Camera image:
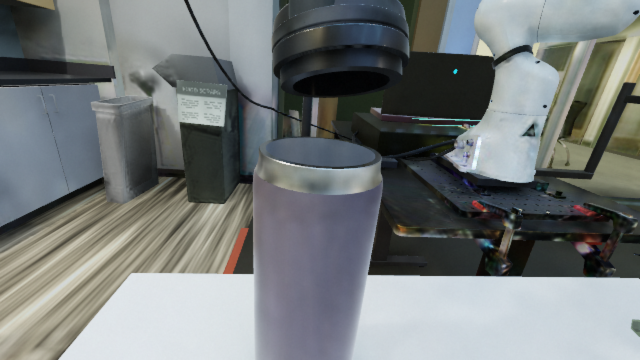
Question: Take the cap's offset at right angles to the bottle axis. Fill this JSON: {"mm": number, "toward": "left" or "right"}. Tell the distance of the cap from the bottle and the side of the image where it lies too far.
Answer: {"mm": 9, "toward": "right"}
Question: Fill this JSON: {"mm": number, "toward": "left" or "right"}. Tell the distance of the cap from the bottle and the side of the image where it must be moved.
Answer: {"mm": 9, "toward": "left"}
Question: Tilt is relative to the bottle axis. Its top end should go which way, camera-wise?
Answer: Toward the camera.
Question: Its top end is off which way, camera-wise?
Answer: Away from the camera.
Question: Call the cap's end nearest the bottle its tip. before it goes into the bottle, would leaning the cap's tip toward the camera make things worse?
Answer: yes
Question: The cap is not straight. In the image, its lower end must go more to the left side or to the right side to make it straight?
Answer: left
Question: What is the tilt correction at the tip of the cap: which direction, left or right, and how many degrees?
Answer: Left, 8°
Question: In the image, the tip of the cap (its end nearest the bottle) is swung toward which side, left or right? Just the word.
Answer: right
